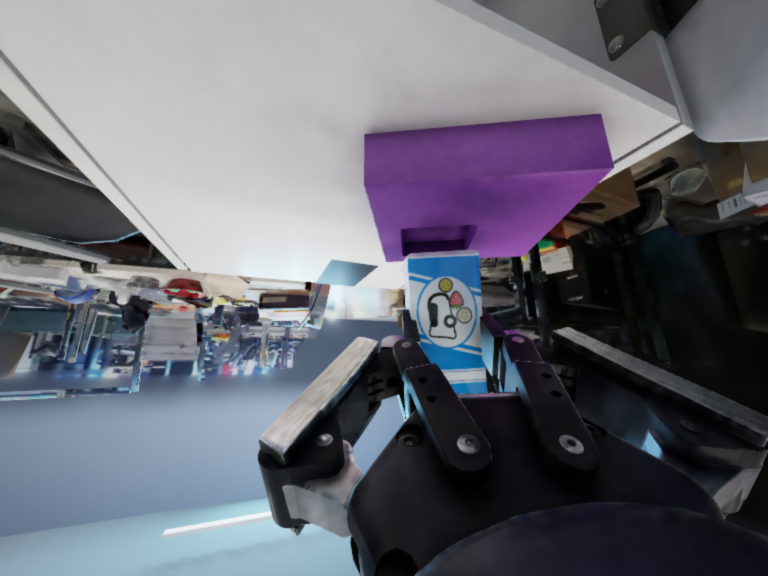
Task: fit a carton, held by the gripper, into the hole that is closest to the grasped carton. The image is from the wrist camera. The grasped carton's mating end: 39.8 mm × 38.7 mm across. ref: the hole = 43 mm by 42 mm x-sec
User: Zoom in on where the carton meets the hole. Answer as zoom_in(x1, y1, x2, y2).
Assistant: zoom_in(300, 190, 510, 400)
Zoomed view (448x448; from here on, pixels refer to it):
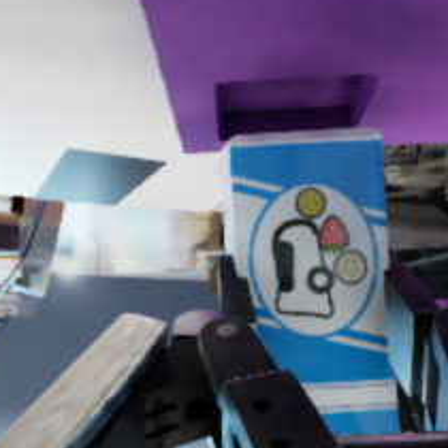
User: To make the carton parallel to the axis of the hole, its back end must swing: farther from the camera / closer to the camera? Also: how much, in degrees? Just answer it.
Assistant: 15° closer
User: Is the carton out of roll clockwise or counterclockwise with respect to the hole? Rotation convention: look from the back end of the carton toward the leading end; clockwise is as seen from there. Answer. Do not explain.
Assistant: Clockwise
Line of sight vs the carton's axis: 85°
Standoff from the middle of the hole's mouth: 7.8 mm
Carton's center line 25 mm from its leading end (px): (297, 228)
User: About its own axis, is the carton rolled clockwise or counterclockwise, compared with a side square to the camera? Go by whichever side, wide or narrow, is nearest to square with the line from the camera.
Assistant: Clockwise
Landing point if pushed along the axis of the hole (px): (290, 112)
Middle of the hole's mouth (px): (290, 112)
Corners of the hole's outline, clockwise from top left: (212, 82), (383, 72), (353, 136), (219, 142)
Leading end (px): (291, 138)
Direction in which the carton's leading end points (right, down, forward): [-0.06, -1.00, -0.01]
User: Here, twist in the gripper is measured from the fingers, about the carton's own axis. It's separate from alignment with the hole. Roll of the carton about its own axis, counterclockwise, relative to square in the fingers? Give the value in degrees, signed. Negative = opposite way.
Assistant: -1
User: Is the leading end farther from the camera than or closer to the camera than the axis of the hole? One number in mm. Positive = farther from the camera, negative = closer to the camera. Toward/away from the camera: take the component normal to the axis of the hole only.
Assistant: 0.3
